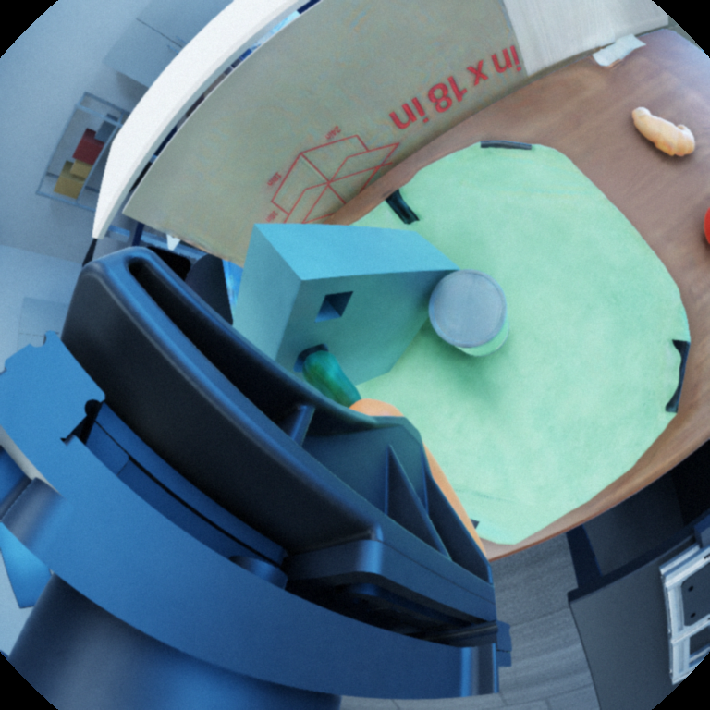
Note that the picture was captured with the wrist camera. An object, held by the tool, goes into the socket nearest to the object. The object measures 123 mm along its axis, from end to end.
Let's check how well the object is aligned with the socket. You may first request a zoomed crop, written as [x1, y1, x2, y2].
[250, 320, 380, 450]
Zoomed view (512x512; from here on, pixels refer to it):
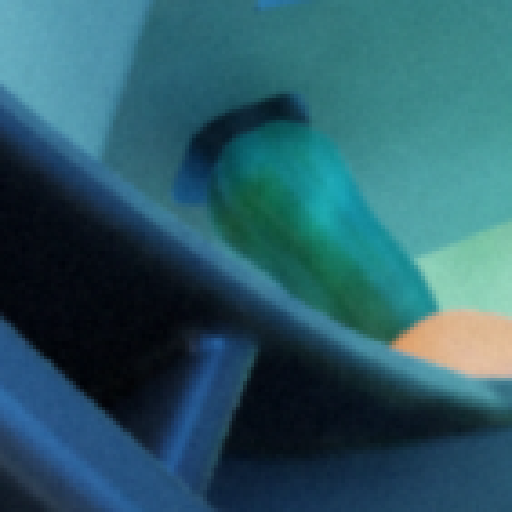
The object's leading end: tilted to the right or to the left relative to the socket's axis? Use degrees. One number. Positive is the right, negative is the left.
-3
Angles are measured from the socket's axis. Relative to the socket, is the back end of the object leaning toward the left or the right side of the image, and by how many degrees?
Toward the right side, 3 degrees
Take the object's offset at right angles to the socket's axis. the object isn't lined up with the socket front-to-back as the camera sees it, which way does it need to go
back, away from the camera
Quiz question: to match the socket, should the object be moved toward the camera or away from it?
Away from it
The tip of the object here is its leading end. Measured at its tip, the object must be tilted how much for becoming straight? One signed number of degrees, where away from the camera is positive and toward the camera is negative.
+6°
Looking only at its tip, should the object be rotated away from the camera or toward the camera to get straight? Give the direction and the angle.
Away from the camera, 6°
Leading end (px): [241, 148]
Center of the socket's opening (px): [241, 150]
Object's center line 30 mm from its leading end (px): [401, 343]
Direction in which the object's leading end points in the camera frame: [-0.63, -0.72, 0.29]
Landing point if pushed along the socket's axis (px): [227, 128]
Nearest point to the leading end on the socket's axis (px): [255, 169]
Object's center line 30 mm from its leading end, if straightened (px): [387, 345]
